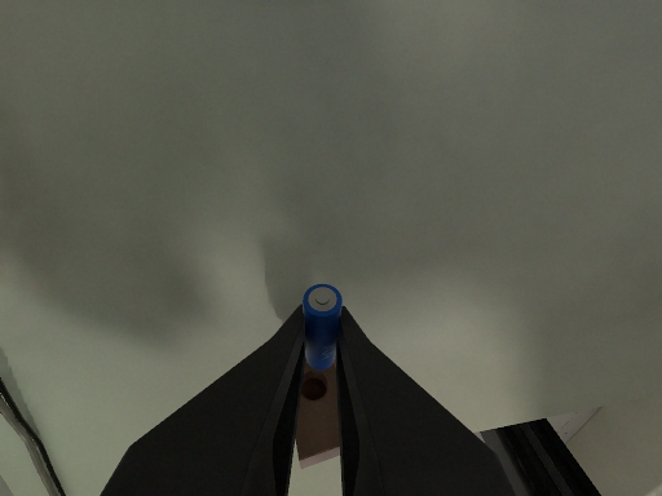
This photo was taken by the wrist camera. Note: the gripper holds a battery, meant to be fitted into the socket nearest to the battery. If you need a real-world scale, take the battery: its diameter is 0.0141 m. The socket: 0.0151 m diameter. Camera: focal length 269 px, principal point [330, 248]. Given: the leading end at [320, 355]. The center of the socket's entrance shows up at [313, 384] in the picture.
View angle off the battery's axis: 22°
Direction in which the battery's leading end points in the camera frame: [-0.04, 0.70, 0.72]
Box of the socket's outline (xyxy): [299, 370, 327, 400]
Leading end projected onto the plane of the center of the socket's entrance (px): [319, 375]
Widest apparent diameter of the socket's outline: 30 px
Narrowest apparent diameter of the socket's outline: 28 px
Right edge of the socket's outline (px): [327, 385]
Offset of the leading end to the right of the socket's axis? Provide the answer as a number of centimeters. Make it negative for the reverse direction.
0.30
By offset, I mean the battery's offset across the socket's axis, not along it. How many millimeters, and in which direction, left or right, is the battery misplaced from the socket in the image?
3.0 mm, right
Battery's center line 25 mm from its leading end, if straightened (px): [321, 331]
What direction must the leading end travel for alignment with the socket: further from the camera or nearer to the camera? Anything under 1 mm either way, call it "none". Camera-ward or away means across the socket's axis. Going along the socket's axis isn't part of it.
Nearer
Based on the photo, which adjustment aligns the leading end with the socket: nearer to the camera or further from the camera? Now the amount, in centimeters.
Nearer, 0.50 cm
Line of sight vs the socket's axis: 18°
